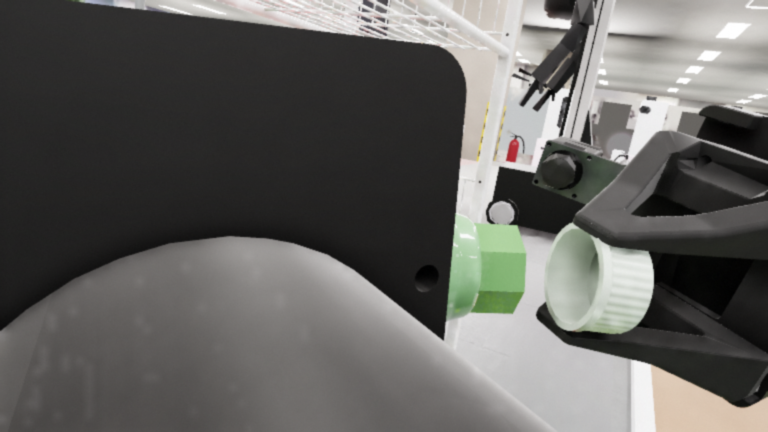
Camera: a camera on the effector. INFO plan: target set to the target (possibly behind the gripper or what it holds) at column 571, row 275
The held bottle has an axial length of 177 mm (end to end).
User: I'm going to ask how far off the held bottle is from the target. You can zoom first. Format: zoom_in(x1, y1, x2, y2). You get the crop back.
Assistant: zoom_in(420, 130, 680, 390)
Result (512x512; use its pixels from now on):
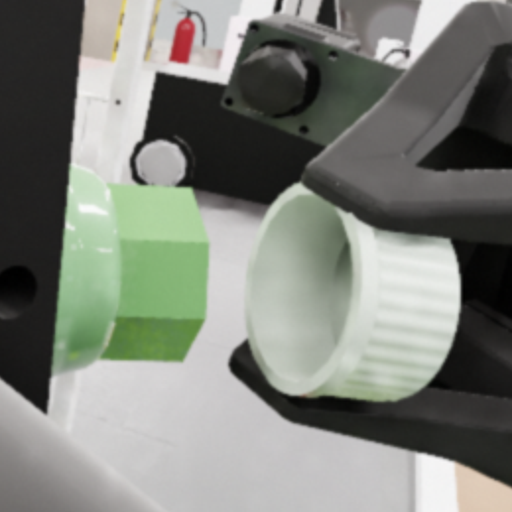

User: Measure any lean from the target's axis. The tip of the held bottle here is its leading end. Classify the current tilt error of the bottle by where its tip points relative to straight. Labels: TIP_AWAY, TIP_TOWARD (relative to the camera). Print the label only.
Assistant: TIP_TOWARD

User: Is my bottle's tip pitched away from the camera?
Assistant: No.

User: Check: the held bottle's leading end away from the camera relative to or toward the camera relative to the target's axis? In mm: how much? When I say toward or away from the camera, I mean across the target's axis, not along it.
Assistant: 0 mm

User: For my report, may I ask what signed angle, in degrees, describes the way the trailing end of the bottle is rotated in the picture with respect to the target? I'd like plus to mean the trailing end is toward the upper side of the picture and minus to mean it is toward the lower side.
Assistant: -5°

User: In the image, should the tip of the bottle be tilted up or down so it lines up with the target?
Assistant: down

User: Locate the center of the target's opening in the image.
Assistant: [298, 286]

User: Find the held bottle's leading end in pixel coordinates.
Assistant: [173, 270]

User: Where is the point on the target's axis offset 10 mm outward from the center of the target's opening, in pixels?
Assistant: [236, 278]

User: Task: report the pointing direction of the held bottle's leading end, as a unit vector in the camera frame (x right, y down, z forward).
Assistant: [0.99, 0.05, 0.12]

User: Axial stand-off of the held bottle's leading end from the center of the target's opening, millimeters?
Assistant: 20 mm

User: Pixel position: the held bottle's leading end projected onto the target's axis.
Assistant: [175, 271]
